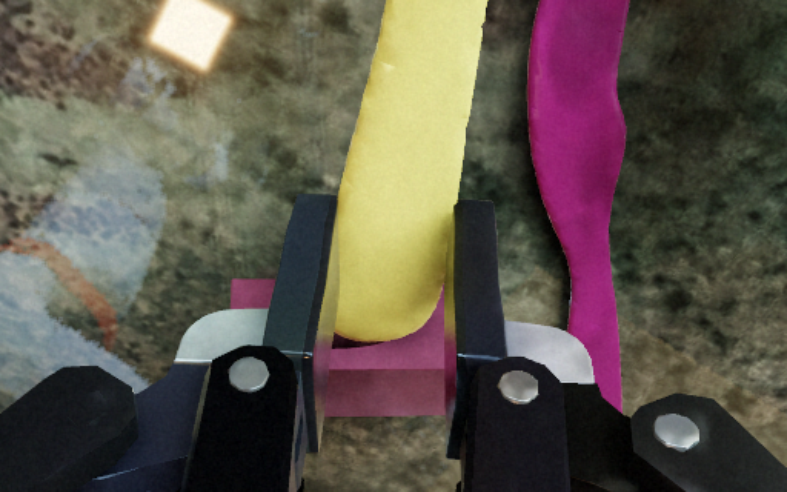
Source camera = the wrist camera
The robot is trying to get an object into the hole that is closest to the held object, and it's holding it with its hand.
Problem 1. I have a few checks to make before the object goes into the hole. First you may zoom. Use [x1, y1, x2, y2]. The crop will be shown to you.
[120, 70, 480, 430]
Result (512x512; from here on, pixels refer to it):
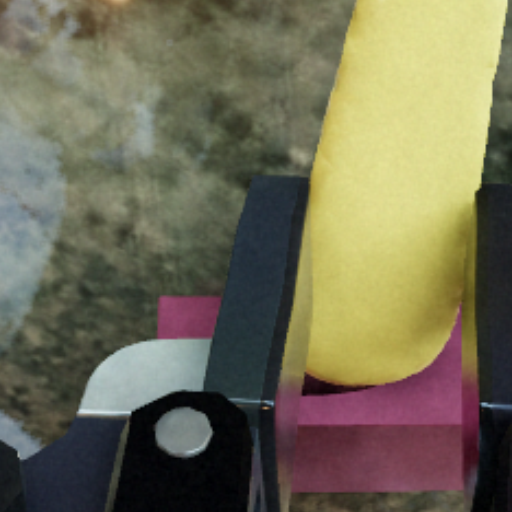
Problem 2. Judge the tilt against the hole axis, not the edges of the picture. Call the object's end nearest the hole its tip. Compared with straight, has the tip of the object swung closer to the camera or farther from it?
closer
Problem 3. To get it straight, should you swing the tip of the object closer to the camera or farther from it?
farther
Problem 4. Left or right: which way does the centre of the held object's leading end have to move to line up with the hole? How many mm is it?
Left, 8.8 mm
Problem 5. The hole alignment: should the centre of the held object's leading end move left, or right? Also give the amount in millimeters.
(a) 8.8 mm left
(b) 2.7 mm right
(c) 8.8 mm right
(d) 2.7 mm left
a
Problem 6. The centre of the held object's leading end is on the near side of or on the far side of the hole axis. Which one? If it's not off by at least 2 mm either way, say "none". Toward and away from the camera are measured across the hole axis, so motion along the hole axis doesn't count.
none
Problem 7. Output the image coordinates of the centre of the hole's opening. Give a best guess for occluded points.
x=296, y=375
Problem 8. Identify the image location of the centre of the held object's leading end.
x=359, y=380
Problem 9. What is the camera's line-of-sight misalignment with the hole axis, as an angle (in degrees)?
20°
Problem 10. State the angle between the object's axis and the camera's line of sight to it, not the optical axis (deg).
33°
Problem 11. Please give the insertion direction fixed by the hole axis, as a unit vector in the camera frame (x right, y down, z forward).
[-0.10, 0.44, 0.89]
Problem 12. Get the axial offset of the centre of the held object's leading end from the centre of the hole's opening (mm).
1.7 mm
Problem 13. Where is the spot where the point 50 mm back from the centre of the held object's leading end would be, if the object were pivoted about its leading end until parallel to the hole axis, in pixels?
x=396, y=214
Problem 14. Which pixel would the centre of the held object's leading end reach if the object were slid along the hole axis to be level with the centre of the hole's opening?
x=358, y=384
